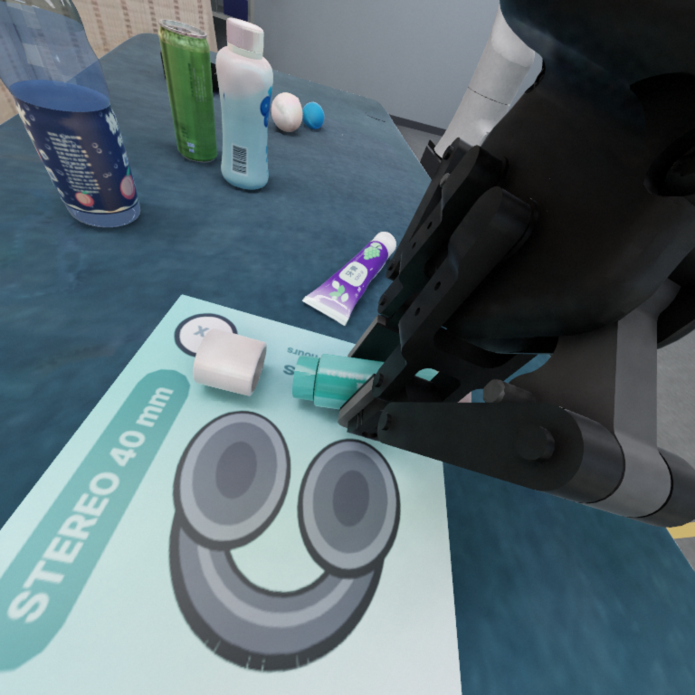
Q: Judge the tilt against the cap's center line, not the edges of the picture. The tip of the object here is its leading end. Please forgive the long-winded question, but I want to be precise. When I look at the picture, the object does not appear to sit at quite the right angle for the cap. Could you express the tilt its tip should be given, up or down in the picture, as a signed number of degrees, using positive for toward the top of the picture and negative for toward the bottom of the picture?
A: +6.7°
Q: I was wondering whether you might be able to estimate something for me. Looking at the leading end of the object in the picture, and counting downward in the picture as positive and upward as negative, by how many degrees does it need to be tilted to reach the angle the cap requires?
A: -6.7°
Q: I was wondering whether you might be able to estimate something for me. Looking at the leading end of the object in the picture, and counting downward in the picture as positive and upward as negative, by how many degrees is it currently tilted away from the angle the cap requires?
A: +6.7°
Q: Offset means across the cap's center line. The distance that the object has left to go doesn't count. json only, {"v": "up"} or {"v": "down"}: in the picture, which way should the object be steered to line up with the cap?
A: {"v": "down"}
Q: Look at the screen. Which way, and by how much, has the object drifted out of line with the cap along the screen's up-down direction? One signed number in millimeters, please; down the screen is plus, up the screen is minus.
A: -1 mm
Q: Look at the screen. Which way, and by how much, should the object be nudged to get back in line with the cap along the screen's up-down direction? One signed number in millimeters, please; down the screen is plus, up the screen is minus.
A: +1 mm
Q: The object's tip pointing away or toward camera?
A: away
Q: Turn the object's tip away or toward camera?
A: toward
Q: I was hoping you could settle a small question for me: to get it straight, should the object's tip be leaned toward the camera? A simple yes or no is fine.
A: Yes
